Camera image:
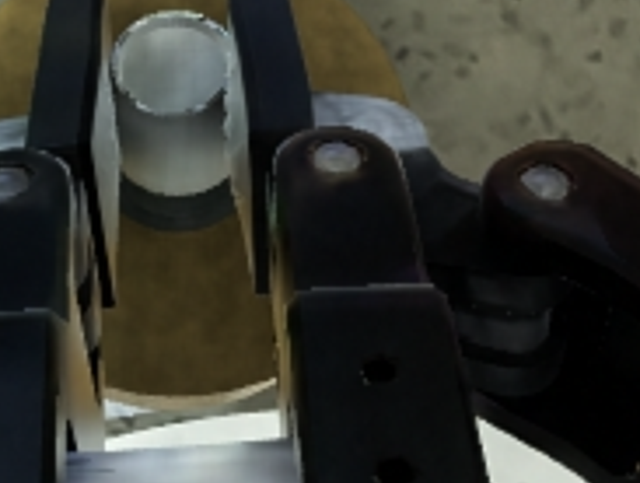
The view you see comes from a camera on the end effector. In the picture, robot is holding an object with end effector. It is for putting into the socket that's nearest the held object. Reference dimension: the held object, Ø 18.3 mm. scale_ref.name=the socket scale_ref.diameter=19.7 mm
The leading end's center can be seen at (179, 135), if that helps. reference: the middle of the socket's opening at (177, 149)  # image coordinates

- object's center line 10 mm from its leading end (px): (175, 99)

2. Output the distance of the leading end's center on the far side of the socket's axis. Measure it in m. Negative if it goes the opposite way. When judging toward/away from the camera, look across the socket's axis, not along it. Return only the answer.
-0.0007
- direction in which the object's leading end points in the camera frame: [0.04, 0.44, 0.89]
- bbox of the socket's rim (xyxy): [108, 83, 247, 216]

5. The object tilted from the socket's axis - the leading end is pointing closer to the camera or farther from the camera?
closer

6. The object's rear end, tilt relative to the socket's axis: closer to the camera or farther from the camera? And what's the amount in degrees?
9° farther
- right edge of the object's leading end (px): (248, 140)
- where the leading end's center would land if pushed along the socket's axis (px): (177, 154)

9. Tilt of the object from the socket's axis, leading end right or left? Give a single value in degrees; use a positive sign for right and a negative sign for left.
+5
